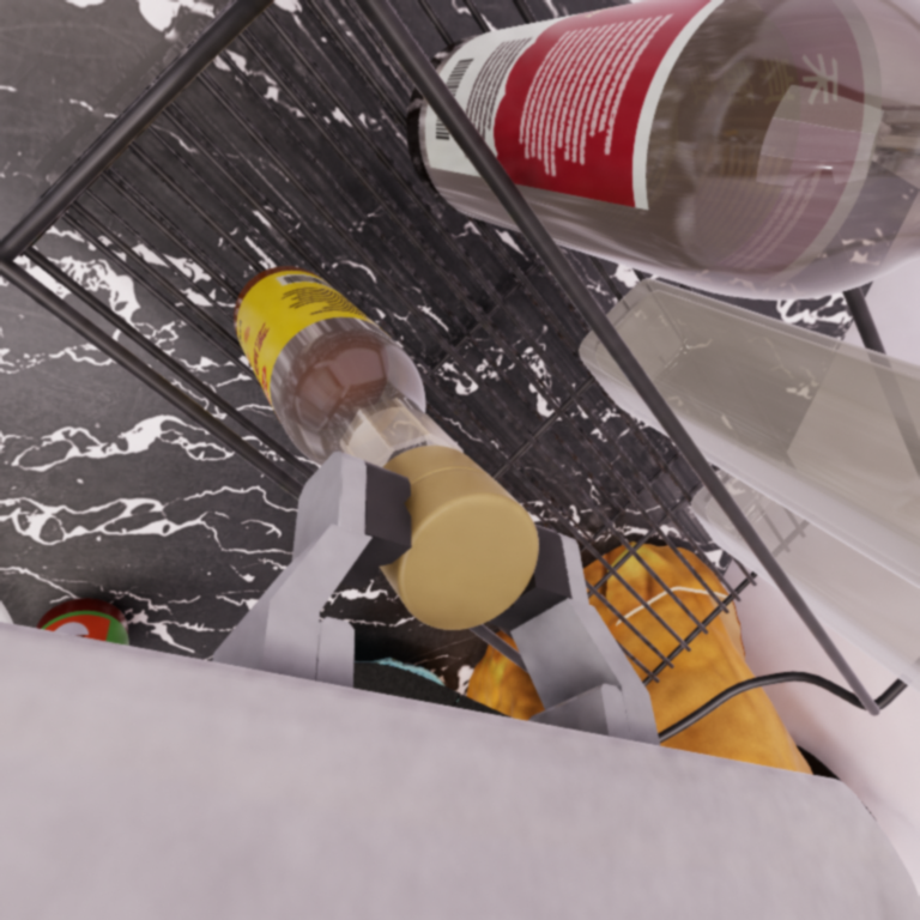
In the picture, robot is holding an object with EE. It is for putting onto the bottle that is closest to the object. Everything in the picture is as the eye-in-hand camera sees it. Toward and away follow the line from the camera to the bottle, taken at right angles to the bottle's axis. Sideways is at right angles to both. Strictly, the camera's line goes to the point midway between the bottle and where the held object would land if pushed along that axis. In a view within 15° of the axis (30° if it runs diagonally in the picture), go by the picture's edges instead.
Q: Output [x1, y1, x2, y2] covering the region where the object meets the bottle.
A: [310, 380, 550, 620]
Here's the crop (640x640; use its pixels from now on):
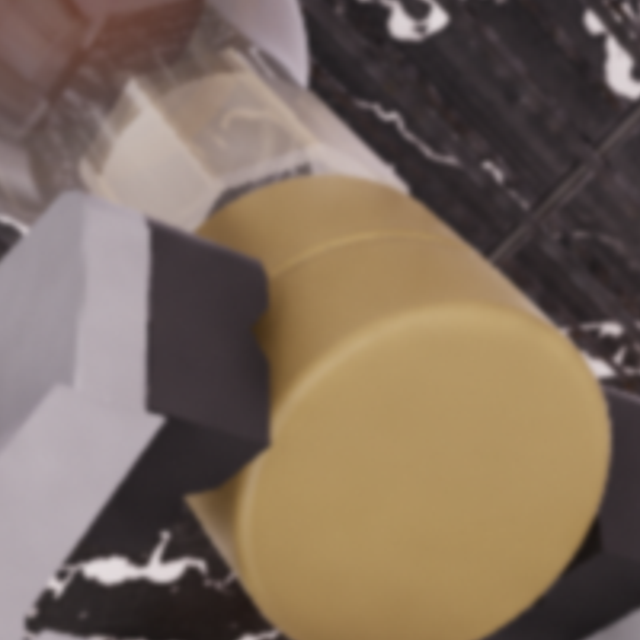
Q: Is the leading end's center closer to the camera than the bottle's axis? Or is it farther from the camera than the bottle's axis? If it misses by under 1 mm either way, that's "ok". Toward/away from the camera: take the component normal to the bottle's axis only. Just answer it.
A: farther
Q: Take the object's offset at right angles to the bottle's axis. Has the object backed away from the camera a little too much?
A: Yes
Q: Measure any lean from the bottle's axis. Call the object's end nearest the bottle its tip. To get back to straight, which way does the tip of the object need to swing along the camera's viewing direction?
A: Toward the camera
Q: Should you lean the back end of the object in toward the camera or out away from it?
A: away
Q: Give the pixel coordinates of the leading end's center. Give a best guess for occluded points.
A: (303, 340)
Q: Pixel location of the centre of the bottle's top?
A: (291, 279)
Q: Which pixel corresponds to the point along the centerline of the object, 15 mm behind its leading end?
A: (373, 423)
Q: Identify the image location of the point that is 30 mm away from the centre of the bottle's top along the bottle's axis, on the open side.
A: (442, 468)
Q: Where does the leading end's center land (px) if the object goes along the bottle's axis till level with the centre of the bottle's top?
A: (291, 324)
